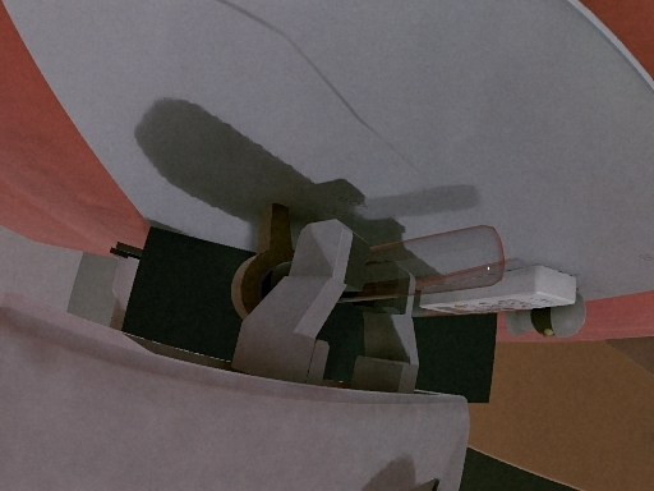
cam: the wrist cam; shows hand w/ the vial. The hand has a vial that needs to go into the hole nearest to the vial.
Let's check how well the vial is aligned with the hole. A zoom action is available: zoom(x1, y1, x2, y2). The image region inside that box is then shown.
zoom(200, 170, 460, 430)
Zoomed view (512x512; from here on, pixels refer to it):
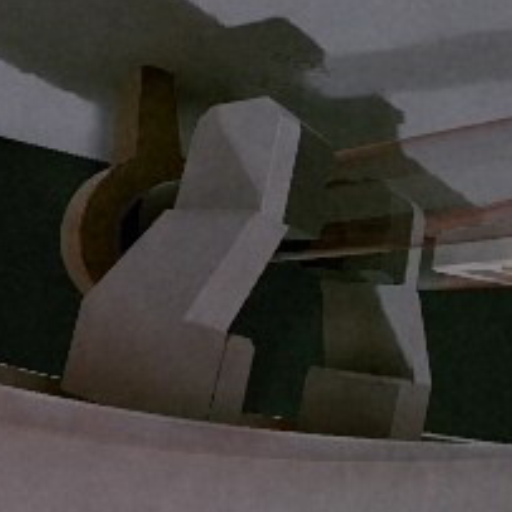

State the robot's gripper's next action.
Swing the vial's rear end 23° to the near side, pivoting on its leading end. Move the vial 2.3 mm toward the bottom of the picture. Then push it straight in.

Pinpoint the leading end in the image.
(172, 226)

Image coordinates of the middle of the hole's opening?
(162, 237)

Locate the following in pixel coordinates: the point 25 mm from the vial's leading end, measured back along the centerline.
(266, 214)

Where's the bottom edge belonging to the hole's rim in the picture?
(167, 282)

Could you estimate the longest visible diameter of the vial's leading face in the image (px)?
88 px

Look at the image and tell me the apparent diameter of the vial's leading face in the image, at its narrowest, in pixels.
63 px

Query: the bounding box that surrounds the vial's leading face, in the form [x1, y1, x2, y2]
[138, 182, 202, 270]

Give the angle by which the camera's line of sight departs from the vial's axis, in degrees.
44°

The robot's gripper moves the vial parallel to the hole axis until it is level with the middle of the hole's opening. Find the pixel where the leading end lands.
(160, 227)
